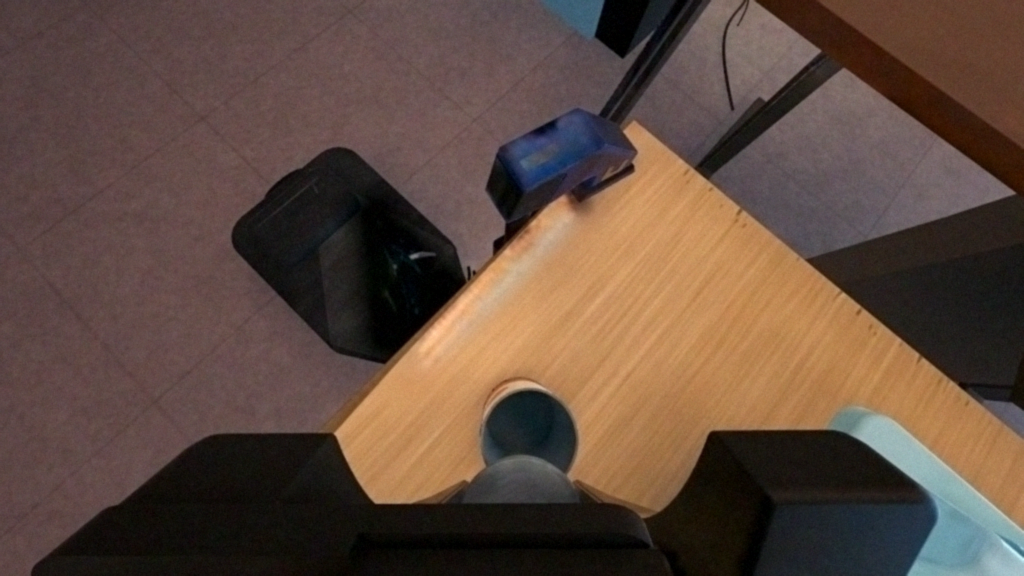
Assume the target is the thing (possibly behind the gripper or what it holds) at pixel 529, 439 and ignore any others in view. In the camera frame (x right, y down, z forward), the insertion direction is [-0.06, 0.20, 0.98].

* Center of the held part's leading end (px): (520, 503)
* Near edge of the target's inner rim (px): (516, 391)
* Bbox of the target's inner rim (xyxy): [482, 390, 575, 490]
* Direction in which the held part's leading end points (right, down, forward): [0.01, -0.11, 0.99]
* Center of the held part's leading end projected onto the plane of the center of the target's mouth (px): (518, 490)

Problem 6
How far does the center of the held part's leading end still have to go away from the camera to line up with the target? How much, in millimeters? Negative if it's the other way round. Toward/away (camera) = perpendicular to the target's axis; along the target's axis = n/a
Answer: -18

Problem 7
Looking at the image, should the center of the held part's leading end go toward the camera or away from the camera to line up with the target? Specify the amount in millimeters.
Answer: 18 mm toward

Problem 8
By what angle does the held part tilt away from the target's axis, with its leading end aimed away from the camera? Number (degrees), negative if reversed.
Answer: -16

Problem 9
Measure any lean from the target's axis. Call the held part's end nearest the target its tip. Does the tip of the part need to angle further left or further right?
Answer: Further left

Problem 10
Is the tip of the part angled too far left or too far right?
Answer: Too far right

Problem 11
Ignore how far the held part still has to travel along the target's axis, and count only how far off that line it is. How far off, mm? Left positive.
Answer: 11 mm

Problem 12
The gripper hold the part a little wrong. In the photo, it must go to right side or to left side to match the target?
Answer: Right side
